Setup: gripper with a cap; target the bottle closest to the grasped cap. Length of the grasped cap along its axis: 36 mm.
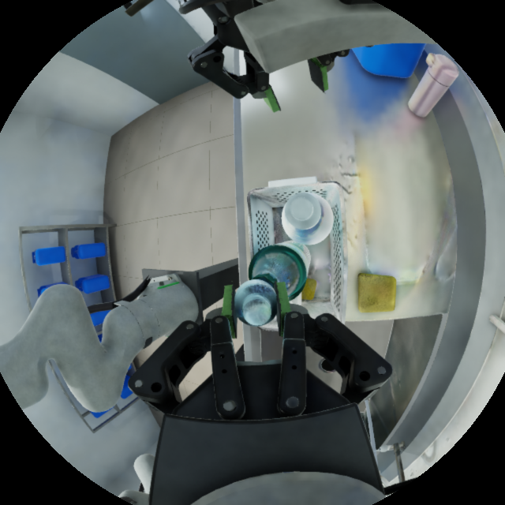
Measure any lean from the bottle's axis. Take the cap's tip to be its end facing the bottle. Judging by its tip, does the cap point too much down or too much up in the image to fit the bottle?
down
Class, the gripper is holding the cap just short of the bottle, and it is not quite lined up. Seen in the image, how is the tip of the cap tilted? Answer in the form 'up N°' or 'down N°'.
down 5°
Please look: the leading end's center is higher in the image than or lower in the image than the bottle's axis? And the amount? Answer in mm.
1 mm higher
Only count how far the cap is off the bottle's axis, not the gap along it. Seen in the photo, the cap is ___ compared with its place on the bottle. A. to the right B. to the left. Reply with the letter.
A
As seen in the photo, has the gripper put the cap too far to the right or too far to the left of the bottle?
It has put it too far to the right.
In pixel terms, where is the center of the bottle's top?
(261, 290)
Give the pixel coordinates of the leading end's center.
(255, 299)
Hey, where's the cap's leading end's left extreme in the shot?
(234, 298)
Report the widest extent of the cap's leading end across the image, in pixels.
41
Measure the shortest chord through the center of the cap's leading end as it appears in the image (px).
39
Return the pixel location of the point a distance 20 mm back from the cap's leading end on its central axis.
(256, 306)
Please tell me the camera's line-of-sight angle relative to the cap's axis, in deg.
15
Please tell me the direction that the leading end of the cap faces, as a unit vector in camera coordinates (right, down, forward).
[-0.01, -0.01, 1.00]
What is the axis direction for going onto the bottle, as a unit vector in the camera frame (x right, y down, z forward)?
[0.32, -0.10, 0.94]
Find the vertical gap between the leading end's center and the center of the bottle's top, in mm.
29
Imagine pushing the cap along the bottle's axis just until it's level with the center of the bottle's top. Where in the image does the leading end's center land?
(264, 289)
